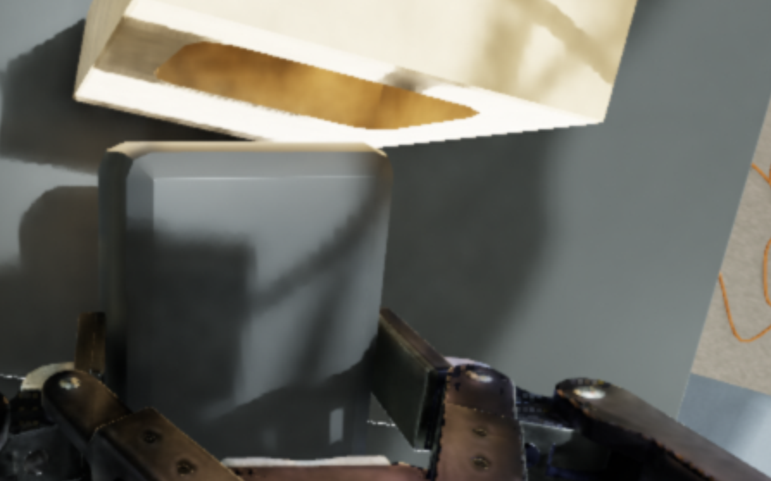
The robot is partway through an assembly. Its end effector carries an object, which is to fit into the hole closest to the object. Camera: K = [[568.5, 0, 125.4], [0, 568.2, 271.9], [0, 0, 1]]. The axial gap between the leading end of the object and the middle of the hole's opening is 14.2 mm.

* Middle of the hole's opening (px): (304, 94)
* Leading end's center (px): (236, 141)
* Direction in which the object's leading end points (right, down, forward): [0.00, -0.97, -0.22]
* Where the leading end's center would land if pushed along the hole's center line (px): (247, 88)
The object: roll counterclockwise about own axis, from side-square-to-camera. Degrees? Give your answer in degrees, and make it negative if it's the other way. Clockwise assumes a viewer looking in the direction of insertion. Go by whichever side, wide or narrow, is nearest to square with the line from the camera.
-21
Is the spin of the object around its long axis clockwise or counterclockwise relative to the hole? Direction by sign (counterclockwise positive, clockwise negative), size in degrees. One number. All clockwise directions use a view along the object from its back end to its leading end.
0
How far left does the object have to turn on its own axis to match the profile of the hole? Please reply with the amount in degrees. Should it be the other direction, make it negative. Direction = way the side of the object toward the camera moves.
0
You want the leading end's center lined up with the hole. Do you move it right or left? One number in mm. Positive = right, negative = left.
14.4
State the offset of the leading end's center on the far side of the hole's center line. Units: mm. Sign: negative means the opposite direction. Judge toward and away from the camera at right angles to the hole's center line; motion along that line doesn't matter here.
2.6
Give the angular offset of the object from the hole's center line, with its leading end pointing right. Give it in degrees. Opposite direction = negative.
-9
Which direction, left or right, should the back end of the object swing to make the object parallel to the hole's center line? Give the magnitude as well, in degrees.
Left, 9°
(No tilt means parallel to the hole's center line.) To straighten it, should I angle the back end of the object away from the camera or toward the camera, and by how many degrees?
Toward the camera, 9 degrees
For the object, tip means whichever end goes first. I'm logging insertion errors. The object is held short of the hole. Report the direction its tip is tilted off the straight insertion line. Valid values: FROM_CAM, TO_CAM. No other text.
TO_CAM
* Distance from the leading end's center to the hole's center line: 14.7 mm
